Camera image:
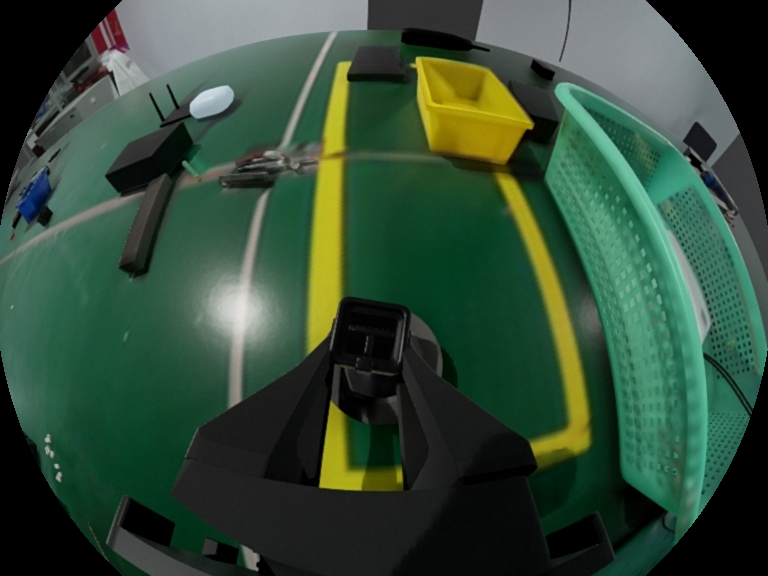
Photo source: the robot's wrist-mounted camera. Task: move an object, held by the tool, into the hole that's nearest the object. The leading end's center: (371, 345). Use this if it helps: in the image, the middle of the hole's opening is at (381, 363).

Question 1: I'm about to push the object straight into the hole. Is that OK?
Not yet. Move the object 5 mm to the right and 8 mm toward the bottom of the picture. Then guide it straight in.
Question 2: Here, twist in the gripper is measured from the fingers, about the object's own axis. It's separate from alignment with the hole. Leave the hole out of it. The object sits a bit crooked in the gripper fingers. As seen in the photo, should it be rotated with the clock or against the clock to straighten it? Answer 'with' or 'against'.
against
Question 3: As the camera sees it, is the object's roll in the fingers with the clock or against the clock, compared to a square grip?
with the clock
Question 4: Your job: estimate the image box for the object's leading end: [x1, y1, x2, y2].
[337, 314, 403, 376]
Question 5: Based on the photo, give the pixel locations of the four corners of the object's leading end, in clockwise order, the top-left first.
(348, 314), (403, 323), (395, 376), (337, 366)
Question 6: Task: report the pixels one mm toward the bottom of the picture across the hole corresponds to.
2.0
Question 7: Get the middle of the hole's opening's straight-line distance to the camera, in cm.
13.3 cm
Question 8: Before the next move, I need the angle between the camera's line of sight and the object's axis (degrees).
11 deg
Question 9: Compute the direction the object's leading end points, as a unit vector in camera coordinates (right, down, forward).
[-0.03, 0.40, 0.92]
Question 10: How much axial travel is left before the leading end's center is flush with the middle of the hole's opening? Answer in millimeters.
Hard to tell when looking along the axis: probably 0 to 13 mm. A side view would settle it.
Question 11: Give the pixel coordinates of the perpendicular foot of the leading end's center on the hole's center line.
(382, 361)
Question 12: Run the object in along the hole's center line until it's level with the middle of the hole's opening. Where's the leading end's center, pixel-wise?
(371, 347)
